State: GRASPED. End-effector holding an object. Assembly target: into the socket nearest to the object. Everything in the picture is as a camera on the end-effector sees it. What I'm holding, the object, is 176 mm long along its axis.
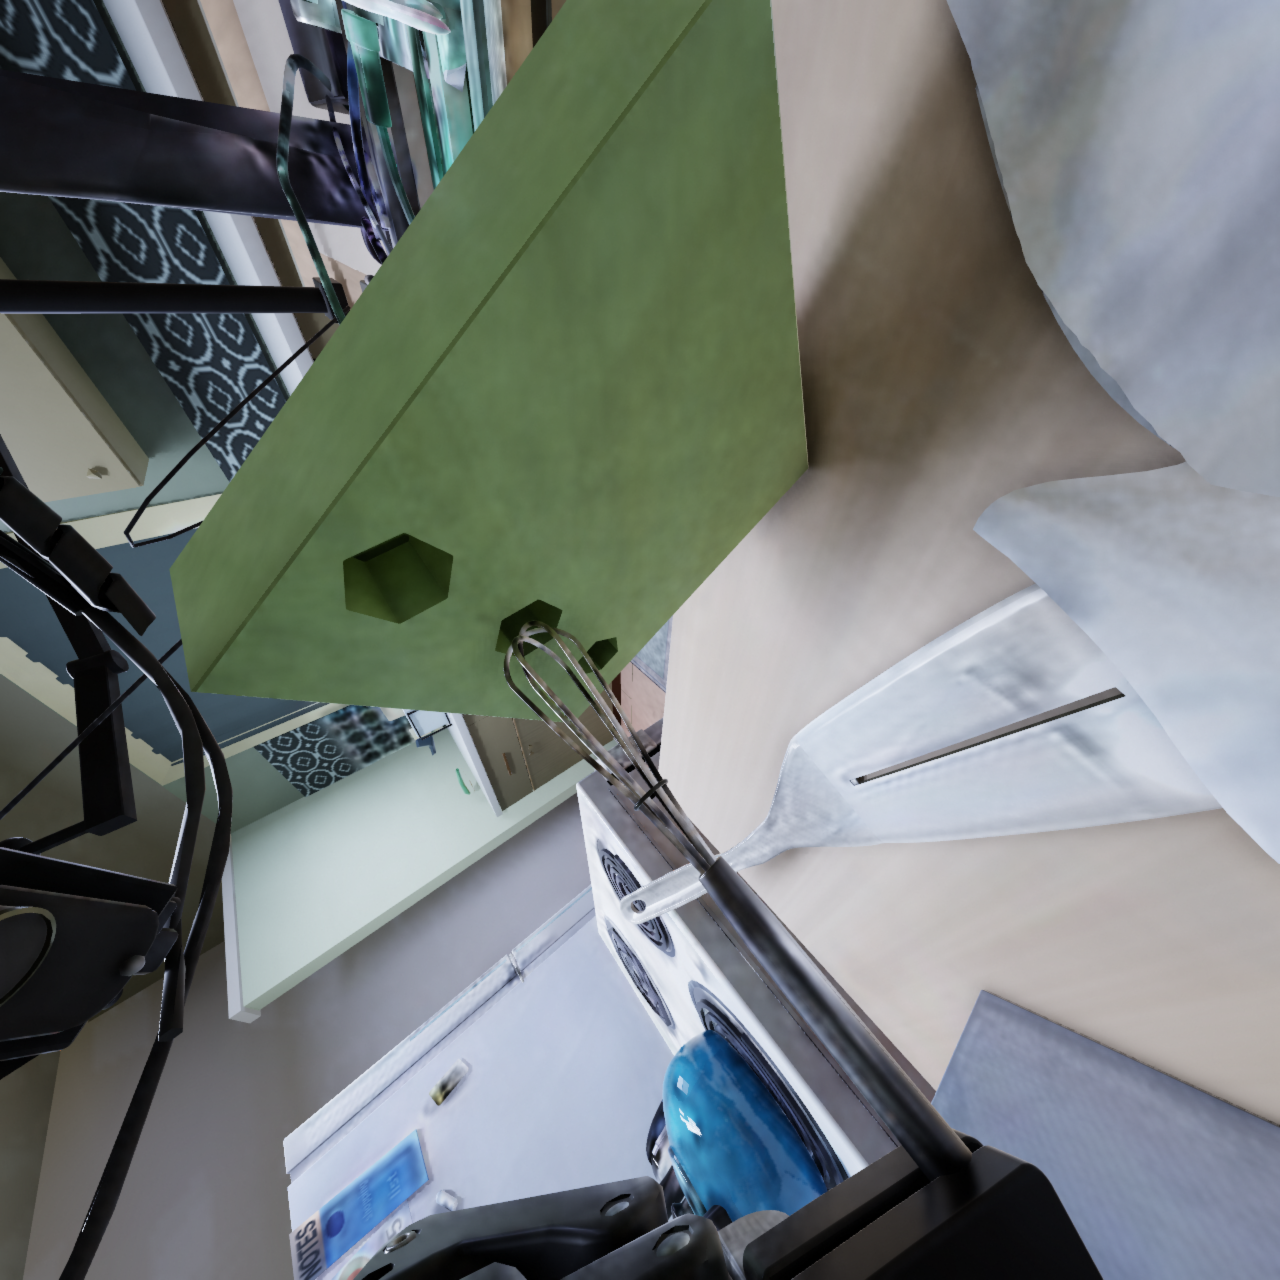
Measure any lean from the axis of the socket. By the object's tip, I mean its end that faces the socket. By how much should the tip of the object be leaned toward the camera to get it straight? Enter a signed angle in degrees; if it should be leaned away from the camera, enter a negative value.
-4°
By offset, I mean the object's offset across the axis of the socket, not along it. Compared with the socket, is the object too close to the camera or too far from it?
Too close
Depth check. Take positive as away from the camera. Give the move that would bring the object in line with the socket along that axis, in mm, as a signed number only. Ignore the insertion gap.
+5.7
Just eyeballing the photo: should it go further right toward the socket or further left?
It should go further right.
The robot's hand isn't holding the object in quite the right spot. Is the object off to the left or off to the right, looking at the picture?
It's off to the left.
